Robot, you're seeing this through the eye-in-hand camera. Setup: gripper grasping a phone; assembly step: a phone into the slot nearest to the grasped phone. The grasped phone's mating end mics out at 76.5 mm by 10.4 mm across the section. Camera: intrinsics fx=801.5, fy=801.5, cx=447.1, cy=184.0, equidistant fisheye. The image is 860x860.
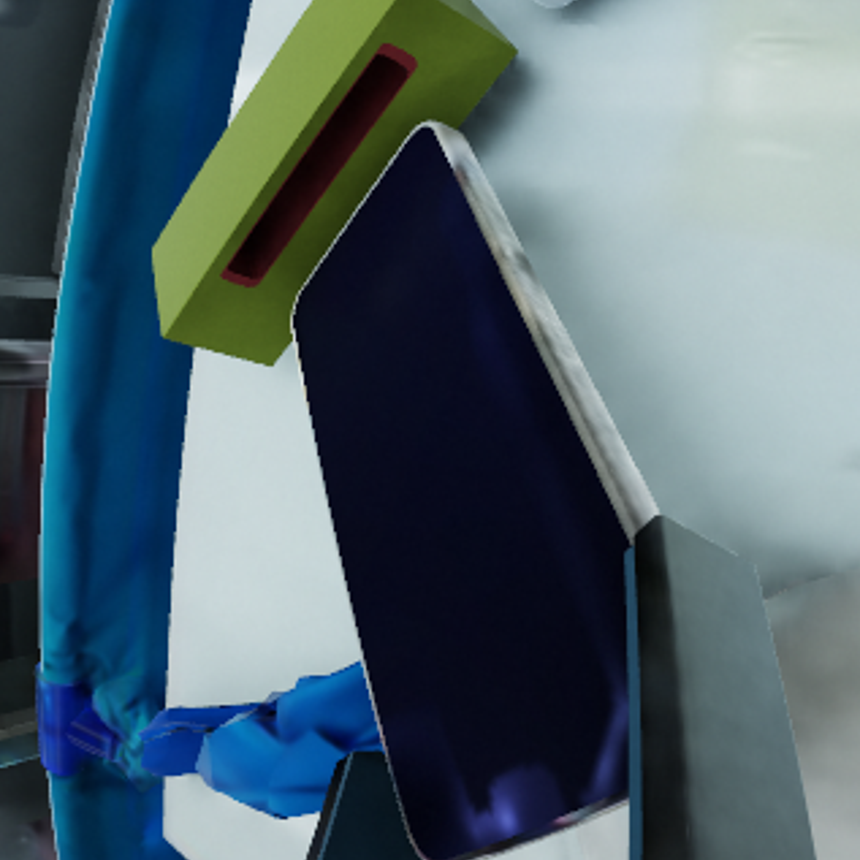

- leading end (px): (366, 219)
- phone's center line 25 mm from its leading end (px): (385, 280)
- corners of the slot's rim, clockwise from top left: (378, 51), (412, 70), (259, 281), (225, 270)
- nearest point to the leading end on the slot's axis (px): (319, 192)
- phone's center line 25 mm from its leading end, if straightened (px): (393, 279)
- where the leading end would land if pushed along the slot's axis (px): (358, 201)
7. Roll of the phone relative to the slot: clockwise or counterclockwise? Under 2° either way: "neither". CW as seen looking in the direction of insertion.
counterclockwise
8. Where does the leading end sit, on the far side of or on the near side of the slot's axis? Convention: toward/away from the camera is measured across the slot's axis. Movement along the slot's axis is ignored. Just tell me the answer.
far side
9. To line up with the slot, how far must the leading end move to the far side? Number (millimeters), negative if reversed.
-14.8
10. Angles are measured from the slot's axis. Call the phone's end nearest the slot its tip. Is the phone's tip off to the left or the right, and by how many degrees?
The right, 5°
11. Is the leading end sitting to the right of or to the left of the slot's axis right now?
right
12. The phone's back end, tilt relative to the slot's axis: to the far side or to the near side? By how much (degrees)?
near side, 1°
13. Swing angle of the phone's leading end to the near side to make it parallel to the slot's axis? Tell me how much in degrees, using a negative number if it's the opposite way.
+1
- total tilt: 5°
